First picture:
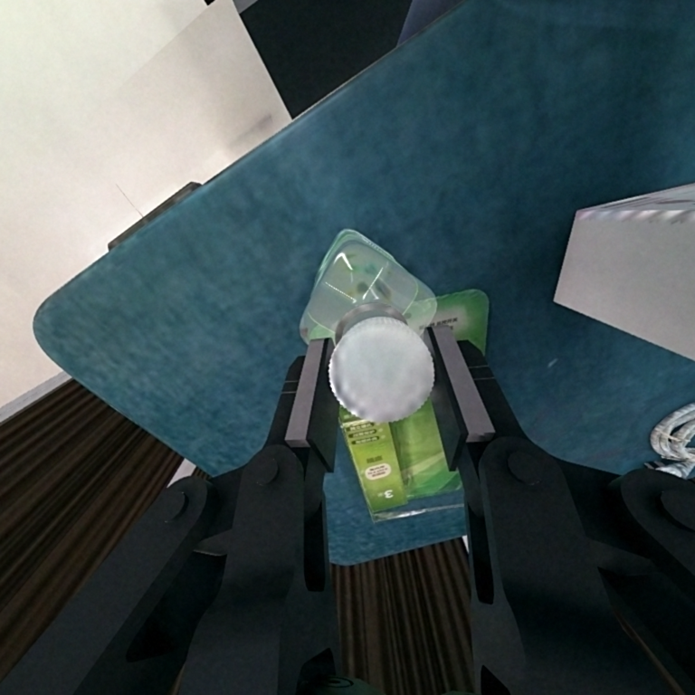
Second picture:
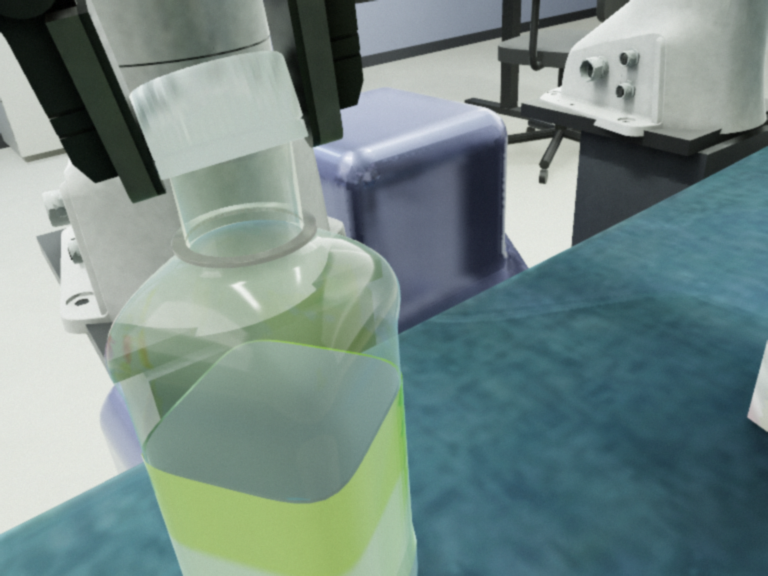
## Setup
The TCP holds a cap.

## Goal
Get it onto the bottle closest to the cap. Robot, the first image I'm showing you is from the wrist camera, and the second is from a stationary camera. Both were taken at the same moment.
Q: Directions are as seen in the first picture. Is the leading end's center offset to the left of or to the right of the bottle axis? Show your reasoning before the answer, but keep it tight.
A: Leading end at (380, 360), bottle at (372, 339)
Gap along the axis ≈ 16.3 mm
Pushed straight on, it lands at (374, 339)
Its miss has a component of 1.9 px right
Scale that way ≈ 2.35 px/mm
Offset = 1.9 / 2.35 = 0.8 mm
Answer: Right
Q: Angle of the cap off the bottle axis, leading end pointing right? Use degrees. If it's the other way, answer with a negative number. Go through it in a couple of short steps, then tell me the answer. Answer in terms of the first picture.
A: Leading end at (380, 360)
10 mm back along its center line: (380, 368)
If it were straight, that would be at (384, 376)
The difference has a component of 2.4 px left
At about 3.05 px/mm, that's 2.4 / 3.05 = 0.8 mm
Its back end leans asin(0.8 / 10) = 5° that way, so its leading end points right
Answer: 5
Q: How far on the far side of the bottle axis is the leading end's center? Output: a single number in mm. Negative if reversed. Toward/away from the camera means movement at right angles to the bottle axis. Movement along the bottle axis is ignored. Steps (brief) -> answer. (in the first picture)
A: The first picture: leading end at (380, 360), bottle at (372, 339)
The second picture: leading end at (235, 158), bottle at (244, 229)
Let g be the gap along the axis, d the offset away from the first picture's camera, and s the offset to the right in the first picture
s ≈ 0.8 mm
In the first picture it looks 8.2 mm out along the axis: 0.48 g + 0.87 d - 0.01 s = 8.2
In the second picture it looks 14.9 mm out along the axis: 0.92 g - 0.38 d + 0.09 s = 14.9
Solving: g = 16.3 mm, d = 0.4 mm
Answer: 0.4
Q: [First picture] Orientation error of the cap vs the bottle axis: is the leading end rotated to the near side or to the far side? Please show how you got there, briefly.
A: If it were straight, the cap would be seen about 34° from end-on
It's seen about 16° from end-on
Its back end leans 34 - 16 = 18° to the near side, so its leading end points to the far side
Answer: Far side
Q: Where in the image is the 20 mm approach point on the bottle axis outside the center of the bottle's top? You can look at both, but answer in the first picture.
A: (379, 365)
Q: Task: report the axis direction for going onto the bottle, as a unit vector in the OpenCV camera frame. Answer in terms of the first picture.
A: [-0.03, -0.50, 0.87]
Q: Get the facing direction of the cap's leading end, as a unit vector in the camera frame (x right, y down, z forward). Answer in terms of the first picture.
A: [0.13, -0.23, 0.96]
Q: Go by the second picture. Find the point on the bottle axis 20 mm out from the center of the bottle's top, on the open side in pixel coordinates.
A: (227, 141)
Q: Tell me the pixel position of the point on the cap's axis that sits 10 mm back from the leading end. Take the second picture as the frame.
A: (219, 110)
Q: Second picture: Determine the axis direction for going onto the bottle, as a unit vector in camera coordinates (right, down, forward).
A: [0.07, 0.87, 0.50]
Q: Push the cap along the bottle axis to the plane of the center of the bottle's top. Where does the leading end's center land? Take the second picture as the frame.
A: (249, 229)
